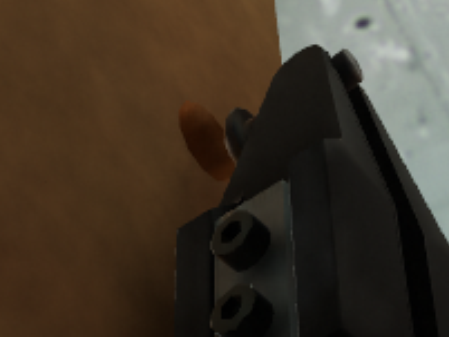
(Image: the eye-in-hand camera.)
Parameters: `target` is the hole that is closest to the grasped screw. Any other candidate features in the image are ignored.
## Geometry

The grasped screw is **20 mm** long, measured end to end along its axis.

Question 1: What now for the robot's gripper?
Move the grasped screw 3.1 mm toward the top of the picture and 4.2 mm further from the camera. Then guide it straight in.
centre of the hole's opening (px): [207, 141]
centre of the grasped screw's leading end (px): [238, 150]
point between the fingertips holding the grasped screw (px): [316, 61]
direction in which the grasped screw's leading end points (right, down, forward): [-0.78, 0.53, 0.33]
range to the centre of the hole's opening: 20.4 cm
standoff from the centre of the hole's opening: 5.1 mm
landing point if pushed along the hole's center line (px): [208, 169]
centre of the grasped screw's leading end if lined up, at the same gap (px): [236, 122]
